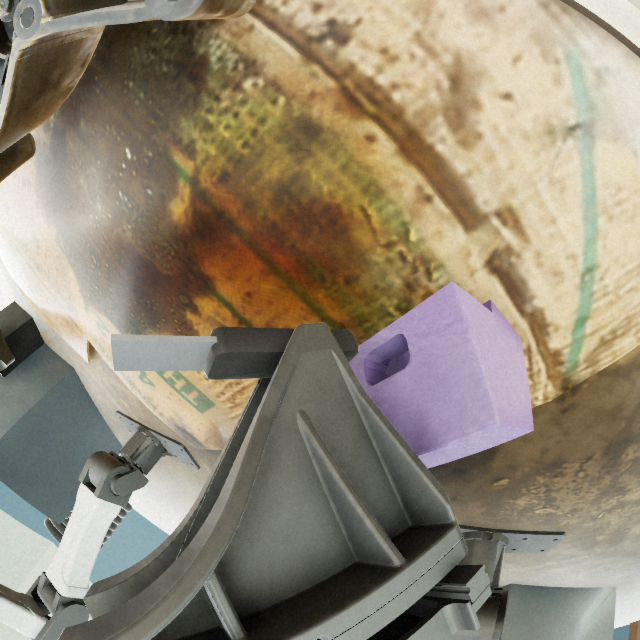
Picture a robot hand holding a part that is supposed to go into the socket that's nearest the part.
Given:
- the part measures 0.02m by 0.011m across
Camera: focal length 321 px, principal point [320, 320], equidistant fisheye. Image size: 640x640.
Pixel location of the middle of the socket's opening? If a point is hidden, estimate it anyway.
[385, 360]
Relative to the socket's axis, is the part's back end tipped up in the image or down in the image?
Down
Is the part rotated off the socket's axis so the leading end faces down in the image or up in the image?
Up
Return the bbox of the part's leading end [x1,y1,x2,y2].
[333, 333, 361, 370]
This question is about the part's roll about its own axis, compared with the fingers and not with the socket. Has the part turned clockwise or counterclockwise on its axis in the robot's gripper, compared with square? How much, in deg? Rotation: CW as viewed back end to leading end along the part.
6 deg counterclockwise
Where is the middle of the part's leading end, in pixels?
[347, 352]
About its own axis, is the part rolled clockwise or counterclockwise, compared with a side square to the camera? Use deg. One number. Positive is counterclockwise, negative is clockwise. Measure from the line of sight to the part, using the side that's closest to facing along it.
30
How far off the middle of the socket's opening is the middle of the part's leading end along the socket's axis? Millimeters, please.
12.6 mm
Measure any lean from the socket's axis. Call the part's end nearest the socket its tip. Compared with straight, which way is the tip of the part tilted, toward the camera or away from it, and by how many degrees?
Away from the camera, 3°
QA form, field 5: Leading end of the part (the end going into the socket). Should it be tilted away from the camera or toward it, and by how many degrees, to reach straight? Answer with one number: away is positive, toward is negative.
-3°
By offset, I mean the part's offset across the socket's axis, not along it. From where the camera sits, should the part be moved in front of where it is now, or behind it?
in front
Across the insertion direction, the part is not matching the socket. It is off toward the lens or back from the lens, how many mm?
Back from the lens, 9.3 mm.
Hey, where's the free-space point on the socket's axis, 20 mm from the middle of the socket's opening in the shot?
[348, 346]
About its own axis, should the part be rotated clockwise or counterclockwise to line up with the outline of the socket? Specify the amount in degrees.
4 deg clockwise
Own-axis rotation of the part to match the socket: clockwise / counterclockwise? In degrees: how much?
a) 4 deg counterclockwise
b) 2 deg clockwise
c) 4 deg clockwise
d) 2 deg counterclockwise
c
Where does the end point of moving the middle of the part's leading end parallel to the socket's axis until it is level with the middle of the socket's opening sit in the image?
[369, 360]
